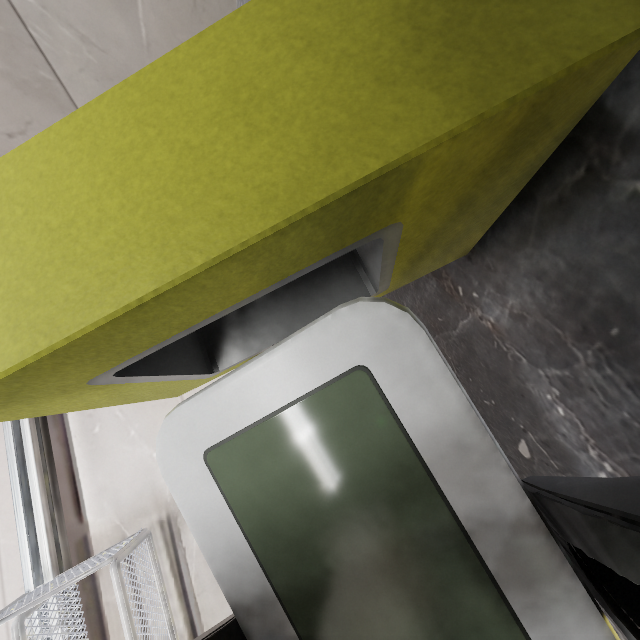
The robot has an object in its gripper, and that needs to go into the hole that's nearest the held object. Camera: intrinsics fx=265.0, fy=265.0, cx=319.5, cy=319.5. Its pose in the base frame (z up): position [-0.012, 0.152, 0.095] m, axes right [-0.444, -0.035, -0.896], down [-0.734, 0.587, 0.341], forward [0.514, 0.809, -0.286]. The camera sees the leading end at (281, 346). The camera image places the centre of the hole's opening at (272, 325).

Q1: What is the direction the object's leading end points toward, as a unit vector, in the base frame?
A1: [0.89, -0.43, 0.14]

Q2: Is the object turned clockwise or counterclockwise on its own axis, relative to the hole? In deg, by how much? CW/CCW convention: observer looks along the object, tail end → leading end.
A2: Counterclockwise, 6°

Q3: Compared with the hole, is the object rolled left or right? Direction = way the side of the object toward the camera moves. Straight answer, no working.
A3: Left

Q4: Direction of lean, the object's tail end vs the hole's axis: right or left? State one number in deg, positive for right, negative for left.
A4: 7

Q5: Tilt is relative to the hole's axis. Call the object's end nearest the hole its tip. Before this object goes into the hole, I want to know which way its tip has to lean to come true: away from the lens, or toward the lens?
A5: Away from the lens

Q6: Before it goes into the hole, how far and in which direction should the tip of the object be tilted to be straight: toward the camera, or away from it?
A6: 9° away from the camera

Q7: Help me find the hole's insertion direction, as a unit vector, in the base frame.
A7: [0.95, -0.31, 0.00]

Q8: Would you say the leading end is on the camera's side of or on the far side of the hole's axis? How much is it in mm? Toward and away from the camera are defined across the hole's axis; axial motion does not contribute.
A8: Far side, 0.1 mm

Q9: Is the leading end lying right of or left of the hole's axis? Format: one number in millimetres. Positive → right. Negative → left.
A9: -0.2

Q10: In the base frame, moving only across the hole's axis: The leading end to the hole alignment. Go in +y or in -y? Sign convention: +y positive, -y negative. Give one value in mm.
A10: -0.1

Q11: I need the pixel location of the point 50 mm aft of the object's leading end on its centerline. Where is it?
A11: (364, 490)

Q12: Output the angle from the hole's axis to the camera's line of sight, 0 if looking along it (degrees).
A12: 73°

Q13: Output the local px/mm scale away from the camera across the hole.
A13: 0.9

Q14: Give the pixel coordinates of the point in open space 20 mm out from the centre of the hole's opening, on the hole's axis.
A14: (297, 383)

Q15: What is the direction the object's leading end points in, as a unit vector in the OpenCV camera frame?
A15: [-0.51, -0.86, 0.07]

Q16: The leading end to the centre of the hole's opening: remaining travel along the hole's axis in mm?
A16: 7.5 mm

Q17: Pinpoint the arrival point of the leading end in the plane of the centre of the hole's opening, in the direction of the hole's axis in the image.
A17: (272, 325)
